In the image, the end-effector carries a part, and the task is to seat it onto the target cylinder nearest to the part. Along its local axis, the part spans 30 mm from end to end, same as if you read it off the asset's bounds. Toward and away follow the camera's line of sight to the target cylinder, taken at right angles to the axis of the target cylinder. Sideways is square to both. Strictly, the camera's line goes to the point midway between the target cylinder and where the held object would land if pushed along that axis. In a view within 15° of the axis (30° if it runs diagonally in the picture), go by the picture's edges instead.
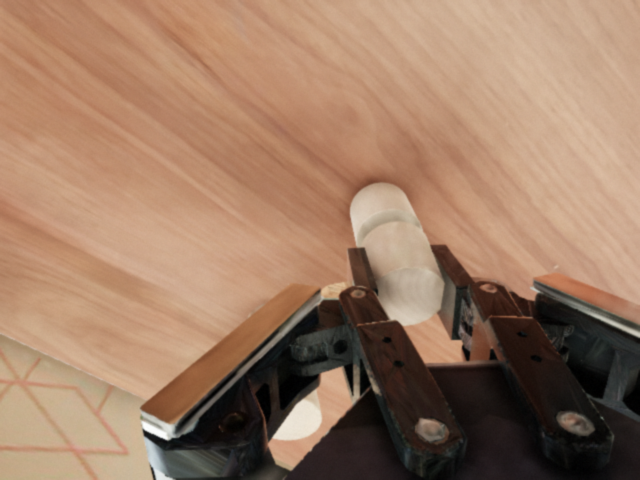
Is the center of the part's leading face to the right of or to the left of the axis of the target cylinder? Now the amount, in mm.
Right, 0.3 mm

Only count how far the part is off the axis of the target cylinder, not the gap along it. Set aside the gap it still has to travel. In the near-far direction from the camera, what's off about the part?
It's too far from the camera.

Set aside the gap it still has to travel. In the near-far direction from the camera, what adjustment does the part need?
Move it nearer the camera.
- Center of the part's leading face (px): (394, 249)
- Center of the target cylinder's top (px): (389, 239)
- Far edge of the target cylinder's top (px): (399, 265)
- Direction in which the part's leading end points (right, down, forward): [-0.02, -0.56, 0.83]
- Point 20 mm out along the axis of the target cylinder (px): (399, 266)
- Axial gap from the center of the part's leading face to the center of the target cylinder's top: 4.3 mm
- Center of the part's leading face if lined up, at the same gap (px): (391, 245)
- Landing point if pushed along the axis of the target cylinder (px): (392, 244)
